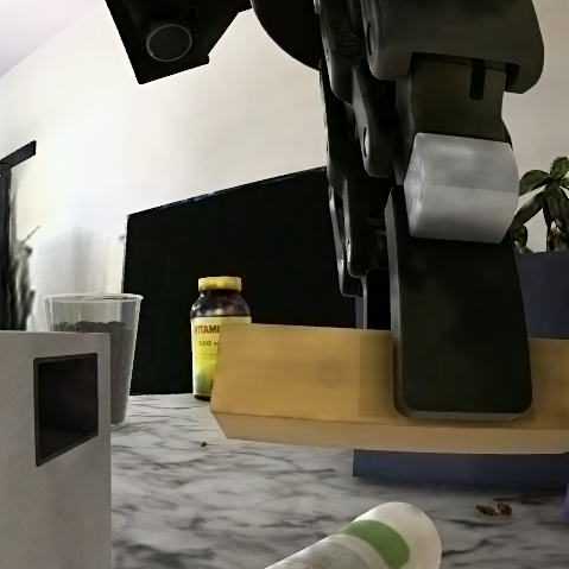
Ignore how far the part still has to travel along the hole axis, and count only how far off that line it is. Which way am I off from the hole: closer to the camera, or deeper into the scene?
Closer to the camera.

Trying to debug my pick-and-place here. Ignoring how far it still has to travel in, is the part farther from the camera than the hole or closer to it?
Closer

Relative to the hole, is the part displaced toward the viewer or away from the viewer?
Toward the viewer

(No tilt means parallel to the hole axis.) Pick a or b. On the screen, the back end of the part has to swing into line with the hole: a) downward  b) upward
b

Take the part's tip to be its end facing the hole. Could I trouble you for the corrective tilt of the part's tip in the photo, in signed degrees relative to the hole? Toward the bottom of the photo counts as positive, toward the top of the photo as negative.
+4°

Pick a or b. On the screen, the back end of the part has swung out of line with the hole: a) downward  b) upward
a

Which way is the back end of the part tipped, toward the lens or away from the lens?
Toward the lens

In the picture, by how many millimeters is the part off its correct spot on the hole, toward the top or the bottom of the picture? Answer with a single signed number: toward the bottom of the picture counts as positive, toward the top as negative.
-4 mm

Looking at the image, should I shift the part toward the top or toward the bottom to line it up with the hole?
Shift it toward the bottom of the image.
